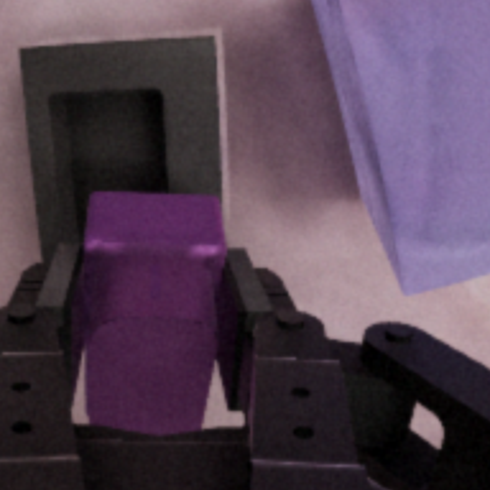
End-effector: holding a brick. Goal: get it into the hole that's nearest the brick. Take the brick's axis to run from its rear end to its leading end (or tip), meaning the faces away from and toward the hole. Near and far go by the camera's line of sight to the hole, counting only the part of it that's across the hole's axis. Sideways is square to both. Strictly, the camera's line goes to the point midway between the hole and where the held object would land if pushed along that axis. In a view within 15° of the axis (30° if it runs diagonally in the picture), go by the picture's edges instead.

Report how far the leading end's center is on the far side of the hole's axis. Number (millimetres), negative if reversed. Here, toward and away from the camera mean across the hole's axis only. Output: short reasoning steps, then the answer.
Leading end at (147, 293), hole at (113, 205)
Gap along the axis ≈ 17.5 mm
Pushed straight in, it lands at (158, 265)
Its miss has a component of 33.9 px away from the camera
Scale that way ≈ 3.3 px/mm
Offset = 33.9 / 3.3 = 10.3 mm
So: 10.3

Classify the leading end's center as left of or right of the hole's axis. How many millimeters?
right, 18.5 mm

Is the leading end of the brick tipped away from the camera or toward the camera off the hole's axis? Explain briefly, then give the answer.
Leading end at (147, 293)
30 mm back along its center line: (147, 384)
If it were straight, that would be at (125, 353)
The difference has a component of 22.9 px away from the camera
At about 3.75 px/mm, that's 22.9 / 3.75 = 6.1 mm
Its rear end leans asin(6.1 / 30) = 12° that way, so its leading end points toward the camera
So: toward

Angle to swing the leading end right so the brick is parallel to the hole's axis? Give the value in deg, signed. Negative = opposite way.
15

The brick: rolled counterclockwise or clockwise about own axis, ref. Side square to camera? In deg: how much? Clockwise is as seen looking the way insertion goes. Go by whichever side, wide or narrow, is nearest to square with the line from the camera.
clockwise, 3°

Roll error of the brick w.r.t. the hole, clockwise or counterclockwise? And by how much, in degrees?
clockwise, 8°
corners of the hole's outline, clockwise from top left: (47, 93), (162, 87), (174, 310), (69, 307)
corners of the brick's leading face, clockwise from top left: (89, 190), (220, 195), (193, 372), (89, 368)
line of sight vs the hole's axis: 23°
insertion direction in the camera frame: [0.22, -0.24, 0.94]
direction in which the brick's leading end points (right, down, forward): [0.05, -0.52, 0.85]
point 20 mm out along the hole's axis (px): (96, 231)
